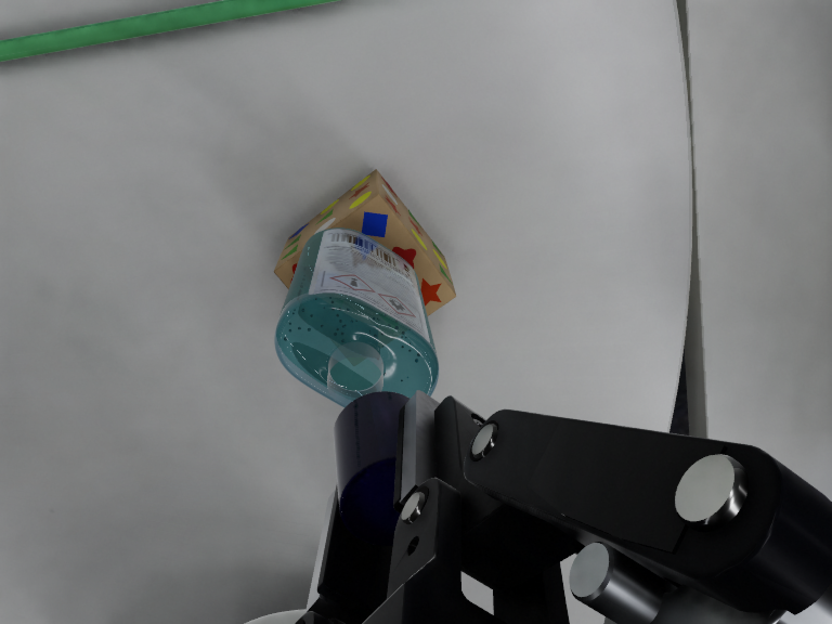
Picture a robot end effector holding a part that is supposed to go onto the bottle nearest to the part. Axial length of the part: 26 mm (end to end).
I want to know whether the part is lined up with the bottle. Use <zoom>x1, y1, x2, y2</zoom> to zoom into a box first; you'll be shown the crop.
<zoom>220, 320, 480, 580</zoom>
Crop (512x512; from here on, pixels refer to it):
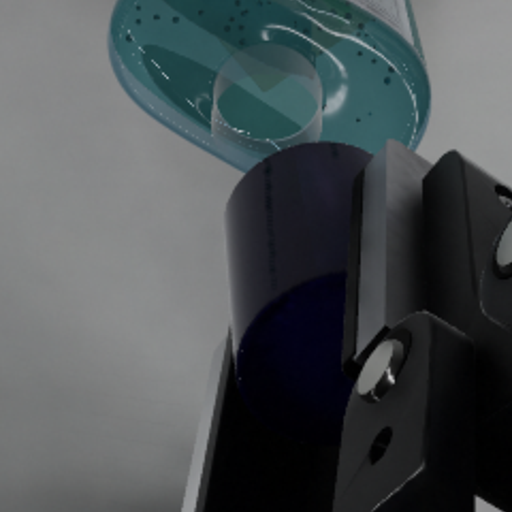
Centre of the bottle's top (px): (266, 94)
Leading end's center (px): (315, 219)
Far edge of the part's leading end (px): (314, 293)
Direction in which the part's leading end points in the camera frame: [-0.16, -0.42, 0.89]
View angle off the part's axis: 35.5°
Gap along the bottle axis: 32.3 mm
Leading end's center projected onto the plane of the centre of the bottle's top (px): (311, 104)
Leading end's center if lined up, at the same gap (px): (262, 208)
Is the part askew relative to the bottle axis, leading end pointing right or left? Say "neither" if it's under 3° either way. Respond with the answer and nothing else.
Left
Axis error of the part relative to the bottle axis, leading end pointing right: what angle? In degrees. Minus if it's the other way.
-5.8
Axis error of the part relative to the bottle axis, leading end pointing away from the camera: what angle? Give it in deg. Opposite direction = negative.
-4.9
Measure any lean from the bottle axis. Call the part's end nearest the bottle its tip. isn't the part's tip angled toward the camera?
yes
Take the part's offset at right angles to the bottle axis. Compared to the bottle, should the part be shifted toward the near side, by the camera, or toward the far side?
Toward the near side, 1.6 mm.
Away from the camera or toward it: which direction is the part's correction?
Toward the camera.
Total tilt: 7.6°
